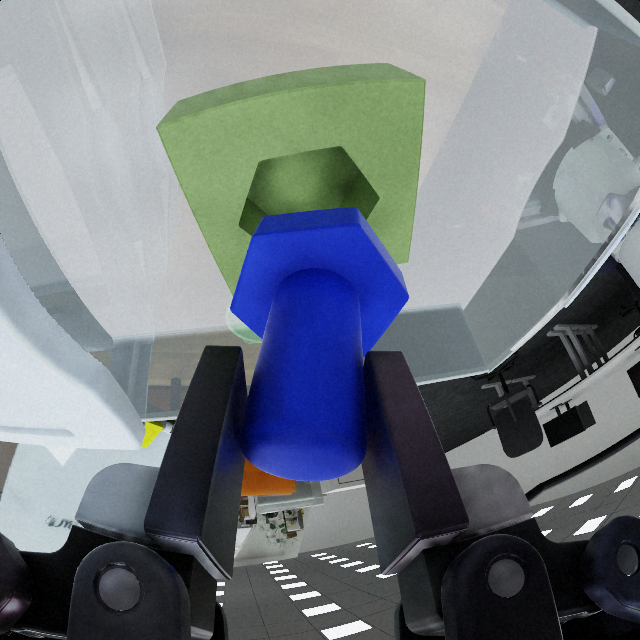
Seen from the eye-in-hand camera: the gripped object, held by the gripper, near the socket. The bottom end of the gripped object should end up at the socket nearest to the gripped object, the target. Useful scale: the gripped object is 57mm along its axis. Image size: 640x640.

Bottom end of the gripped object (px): (318, 278)
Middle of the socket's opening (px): (309, 209)
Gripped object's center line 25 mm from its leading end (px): (313, 336)
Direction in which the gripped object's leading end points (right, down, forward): [0.05, -0.65, 0.76]
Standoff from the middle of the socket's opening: 32.9 mm
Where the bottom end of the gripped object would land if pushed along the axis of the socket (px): (303, 215)
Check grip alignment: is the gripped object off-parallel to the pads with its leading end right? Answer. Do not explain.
Yes
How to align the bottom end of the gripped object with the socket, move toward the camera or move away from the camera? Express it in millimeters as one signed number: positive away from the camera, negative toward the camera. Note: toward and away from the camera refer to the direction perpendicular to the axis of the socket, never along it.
-1.8
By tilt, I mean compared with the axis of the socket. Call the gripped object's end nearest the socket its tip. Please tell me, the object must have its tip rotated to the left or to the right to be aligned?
To the left.
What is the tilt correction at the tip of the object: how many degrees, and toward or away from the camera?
16.4° toward the camera
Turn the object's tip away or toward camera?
toward
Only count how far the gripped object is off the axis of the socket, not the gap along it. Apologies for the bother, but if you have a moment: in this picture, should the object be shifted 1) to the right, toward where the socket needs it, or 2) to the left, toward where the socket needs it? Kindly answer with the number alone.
1
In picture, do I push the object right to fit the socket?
Yes
